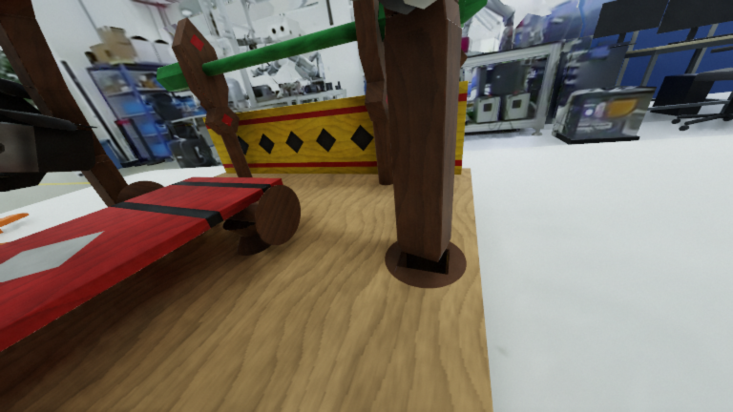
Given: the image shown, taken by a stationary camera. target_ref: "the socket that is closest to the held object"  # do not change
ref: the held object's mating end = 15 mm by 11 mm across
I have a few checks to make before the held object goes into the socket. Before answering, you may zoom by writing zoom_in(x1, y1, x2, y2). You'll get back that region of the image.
zoom_in(310, 80, 580, 350)
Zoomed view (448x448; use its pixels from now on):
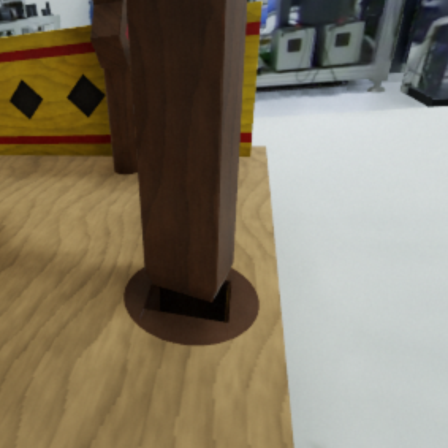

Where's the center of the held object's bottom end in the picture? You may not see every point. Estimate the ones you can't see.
[188, 282]

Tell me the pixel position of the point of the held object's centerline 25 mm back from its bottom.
[188, 170]

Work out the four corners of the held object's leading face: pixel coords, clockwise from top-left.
[168, 263], [228, 278], [213, 305], [149, 285]

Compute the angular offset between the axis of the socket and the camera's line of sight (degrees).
49.2 degrees

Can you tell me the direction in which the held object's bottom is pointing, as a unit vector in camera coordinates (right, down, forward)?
[0.12, 0.90, 0.42]

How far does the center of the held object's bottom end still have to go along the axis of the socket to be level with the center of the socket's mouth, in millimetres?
3.4 mm

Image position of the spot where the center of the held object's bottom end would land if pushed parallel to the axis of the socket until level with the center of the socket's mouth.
[189, 294]

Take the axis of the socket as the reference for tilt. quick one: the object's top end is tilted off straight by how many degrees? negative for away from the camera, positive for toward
-2.1°

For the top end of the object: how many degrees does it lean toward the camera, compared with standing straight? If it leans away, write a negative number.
-2.1°

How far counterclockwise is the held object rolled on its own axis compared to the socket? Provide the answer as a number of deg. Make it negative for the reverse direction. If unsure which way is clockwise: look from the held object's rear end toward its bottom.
-13.5

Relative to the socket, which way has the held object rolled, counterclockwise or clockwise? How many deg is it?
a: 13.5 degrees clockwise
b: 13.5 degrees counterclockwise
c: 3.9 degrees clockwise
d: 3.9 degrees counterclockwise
a
